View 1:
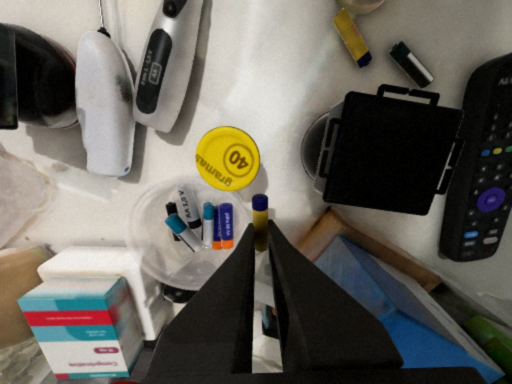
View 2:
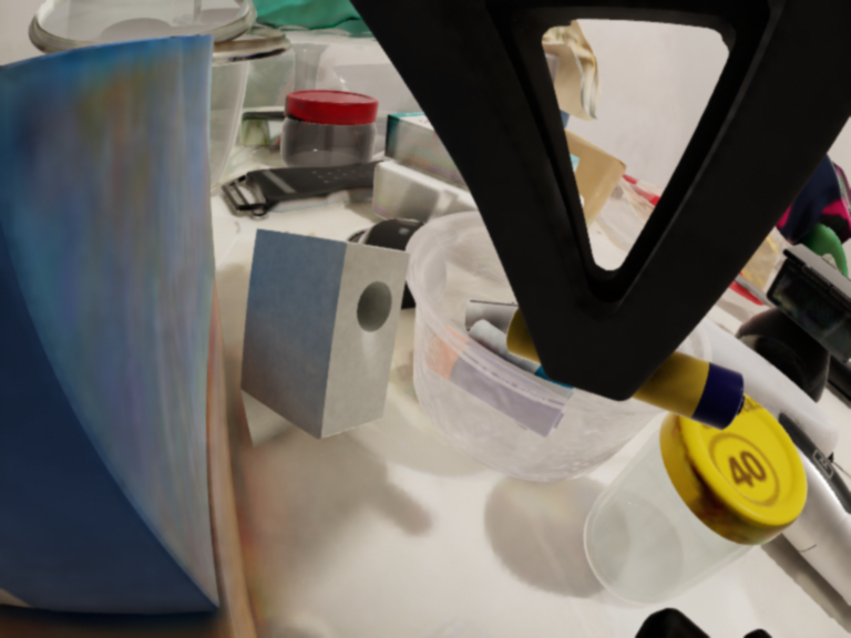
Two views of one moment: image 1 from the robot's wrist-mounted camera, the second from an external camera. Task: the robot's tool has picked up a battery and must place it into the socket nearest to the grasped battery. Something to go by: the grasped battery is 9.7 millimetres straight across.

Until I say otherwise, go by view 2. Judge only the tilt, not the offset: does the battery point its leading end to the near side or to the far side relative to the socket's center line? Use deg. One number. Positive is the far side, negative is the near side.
-2
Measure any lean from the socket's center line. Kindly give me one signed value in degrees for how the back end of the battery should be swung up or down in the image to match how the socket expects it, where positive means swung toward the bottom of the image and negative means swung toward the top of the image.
-3°
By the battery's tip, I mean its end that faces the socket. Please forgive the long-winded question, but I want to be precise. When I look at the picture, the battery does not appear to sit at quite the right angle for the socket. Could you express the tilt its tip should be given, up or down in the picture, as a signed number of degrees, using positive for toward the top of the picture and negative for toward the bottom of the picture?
-3°
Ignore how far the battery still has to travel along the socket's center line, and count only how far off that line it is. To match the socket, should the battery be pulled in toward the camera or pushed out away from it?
Pulled in
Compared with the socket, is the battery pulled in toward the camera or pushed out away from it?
Pushed out
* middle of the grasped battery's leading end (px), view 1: (261, 247)
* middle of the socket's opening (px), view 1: (269, 269)
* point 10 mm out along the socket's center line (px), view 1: (269, 262)
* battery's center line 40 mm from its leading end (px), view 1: (259, 198)
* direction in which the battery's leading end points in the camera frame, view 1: [0.04, 0.87, 0.49]
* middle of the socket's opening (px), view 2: (375, 306)
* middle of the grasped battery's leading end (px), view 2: (515, 326)
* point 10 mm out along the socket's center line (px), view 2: (414, 318)
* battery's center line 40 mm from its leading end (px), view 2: (730, 401)
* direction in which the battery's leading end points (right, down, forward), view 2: [-0.82, -0.29, 0.50]
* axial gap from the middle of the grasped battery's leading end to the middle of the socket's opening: 28.1 mm
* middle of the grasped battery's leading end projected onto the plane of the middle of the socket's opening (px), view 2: (394, 294)
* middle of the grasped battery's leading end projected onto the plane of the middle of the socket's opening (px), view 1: (262, 270)
